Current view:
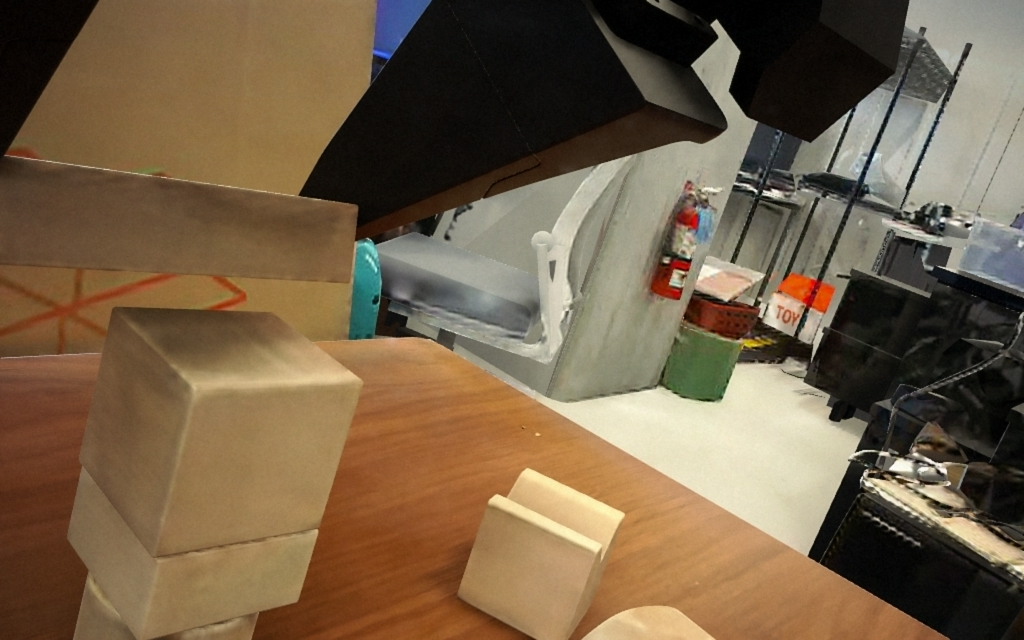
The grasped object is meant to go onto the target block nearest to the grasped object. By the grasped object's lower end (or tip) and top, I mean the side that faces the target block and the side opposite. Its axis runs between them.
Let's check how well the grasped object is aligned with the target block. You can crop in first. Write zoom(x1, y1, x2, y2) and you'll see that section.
zoom(0, 30, 610, 640)
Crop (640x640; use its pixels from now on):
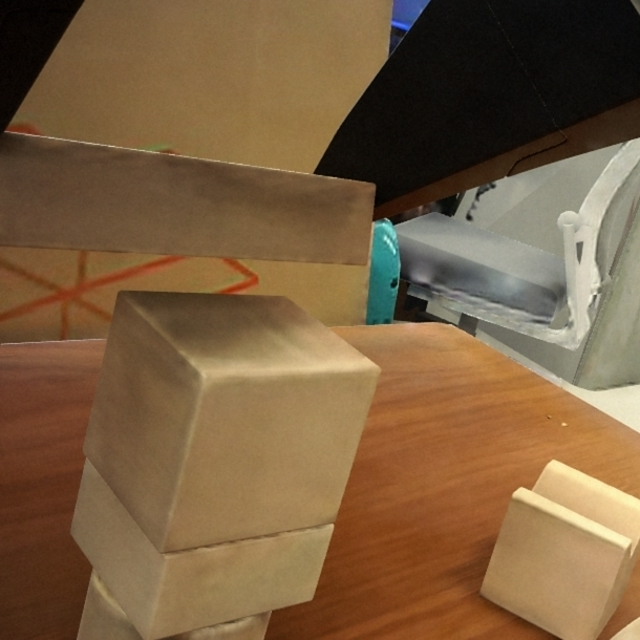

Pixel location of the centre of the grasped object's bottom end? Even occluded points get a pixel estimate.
(160, 244)

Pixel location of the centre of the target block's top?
(251, 329)

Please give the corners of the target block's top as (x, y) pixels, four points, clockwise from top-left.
(112, 288), (284, 294), (386, 368), (206, 376)

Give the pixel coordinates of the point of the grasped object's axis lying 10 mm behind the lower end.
(166, 181)

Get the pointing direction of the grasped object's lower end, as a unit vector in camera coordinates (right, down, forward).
[-0.14, 0.98, 0.11]

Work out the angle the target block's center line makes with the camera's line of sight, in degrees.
70

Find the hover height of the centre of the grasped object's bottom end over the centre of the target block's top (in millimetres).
5.8

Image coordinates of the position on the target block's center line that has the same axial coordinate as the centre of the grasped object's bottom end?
(260, 294)

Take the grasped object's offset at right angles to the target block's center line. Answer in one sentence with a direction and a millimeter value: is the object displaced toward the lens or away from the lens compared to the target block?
It is displaced 13.2 mm away from the lens.

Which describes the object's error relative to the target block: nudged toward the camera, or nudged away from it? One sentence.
It's nudged away from the camera.

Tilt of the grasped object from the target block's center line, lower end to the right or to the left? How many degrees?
7 degrees right

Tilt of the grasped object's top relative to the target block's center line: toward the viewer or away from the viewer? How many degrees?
11 degrees away

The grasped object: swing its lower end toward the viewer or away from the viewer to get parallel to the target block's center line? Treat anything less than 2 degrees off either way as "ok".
Away

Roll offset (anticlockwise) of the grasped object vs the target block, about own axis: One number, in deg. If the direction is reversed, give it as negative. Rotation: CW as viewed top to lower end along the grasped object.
0

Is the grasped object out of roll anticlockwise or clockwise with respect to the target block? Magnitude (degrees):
0 degrees

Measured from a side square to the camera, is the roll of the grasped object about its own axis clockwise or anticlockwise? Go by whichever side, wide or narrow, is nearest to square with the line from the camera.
Anticlockwise
